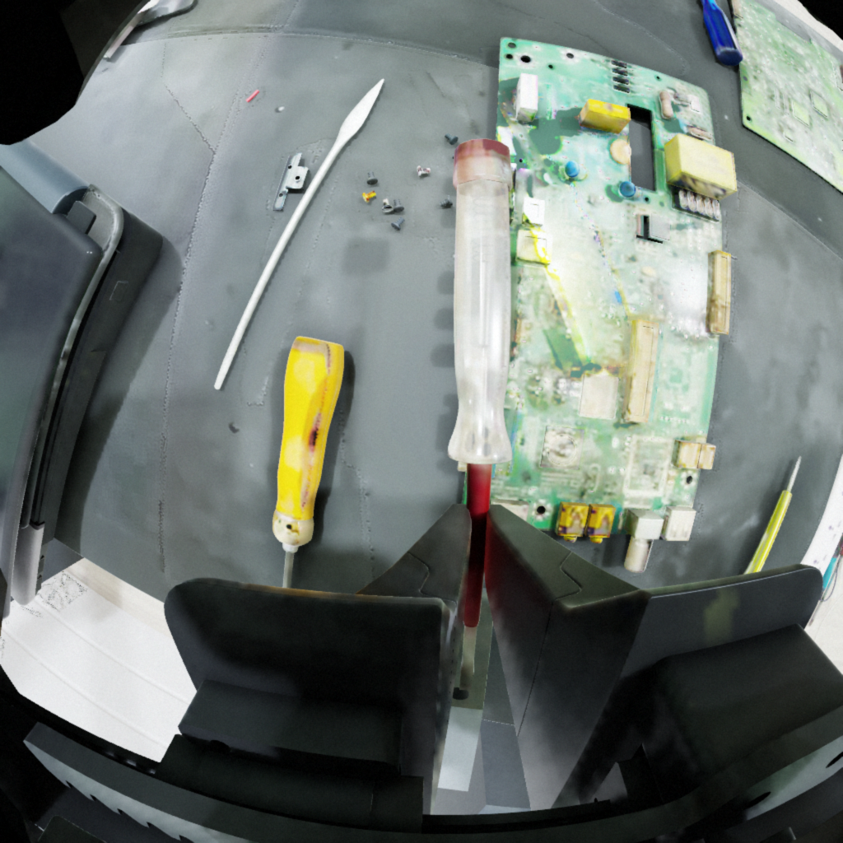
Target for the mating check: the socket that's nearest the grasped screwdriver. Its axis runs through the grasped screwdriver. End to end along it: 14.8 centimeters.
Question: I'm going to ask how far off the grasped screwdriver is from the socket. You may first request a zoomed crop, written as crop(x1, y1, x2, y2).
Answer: crop(400, 590, 550, 740)
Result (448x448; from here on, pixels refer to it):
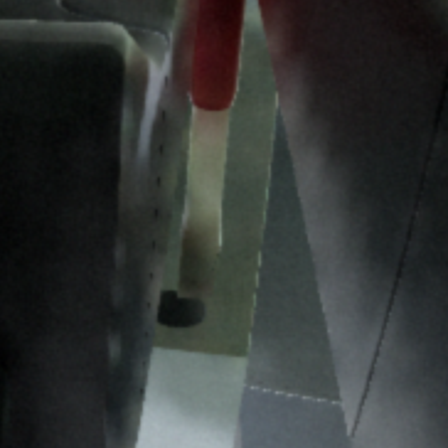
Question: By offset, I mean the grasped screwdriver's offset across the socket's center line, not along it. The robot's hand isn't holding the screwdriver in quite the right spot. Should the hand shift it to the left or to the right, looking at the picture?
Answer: It should shift it to the left.
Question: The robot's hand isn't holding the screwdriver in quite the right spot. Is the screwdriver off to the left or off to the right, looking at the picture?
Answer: It's off to the right.
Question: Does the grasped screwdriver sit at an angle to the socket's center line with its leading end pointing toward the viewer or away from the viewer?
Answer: toward
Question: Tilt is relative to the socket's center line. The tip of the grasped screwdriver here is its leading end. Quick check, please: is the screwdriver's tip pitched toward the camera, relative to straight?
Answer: Yes
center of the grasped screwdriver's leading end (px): (194, 296)
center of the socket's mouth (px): (175, 308)
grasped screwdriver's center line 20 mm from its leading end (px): (210, 124)
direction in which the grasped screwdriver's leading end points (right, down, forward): [-0.03, 1.00, 0.05]
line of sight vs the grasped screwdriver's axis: 52 degrees
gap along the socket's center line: 2 mm
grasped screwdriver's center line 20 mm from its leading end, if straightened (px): (214, 135)
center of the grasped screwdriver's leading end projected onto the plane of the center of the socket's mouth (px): (193, 309)
